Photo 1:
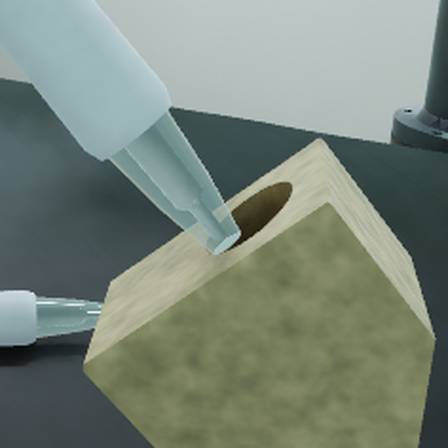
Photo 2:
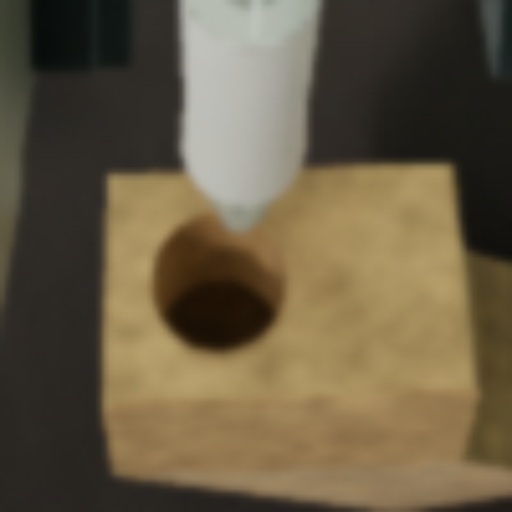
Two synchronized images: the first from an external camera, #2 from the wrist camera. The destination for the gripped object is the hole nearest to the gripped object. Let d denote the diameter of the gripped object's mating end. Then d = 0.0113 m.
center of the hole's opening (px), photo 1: (248, 217)
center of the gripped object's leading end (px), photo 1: (226, 243)
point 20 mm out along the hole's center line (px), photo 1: (147, 92)
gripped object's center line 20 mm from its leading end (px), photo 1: (119, 111)
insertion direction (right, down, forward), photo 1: [0.60, 0.73, 0.31]
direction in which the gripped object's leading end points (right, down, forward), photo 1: [0.61, 0.75, 0.25]
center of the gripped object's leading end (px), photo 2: (240, 211)
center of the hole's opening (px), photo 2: (219, 280)
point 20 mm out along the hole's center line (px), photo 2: (217, 198)
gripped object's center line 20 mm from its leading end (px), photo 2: (243, 139)
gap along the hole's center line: 1.0 mm
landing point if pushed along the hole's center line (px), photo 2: (240, 215)
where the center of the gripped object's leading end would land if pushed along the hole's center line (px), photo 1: (231, 249)

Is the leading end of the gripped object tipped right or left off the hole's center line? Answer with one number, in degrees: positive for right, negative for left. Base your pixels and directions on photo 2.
-1

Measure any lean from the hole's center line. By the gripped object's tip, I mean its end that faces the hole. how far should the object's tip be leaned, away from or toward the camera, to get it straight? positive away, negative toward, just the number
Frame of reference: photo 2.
-4°

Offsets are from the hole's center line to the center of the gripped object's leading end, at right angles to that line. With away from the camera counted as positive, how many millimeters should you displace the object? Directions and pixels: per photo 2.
-6.5 mm

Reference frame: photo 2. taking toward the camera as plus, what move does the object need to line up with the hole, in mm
+6.5 mm

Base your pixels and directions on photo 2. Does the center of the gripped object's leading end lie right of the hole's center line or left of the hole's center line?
right

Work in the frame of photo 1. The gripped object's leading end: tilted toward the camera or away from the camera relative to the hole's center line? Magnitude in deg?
4° toward

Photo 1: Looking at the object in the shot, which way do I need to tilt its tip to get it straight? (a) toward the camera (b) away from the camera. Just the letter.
b
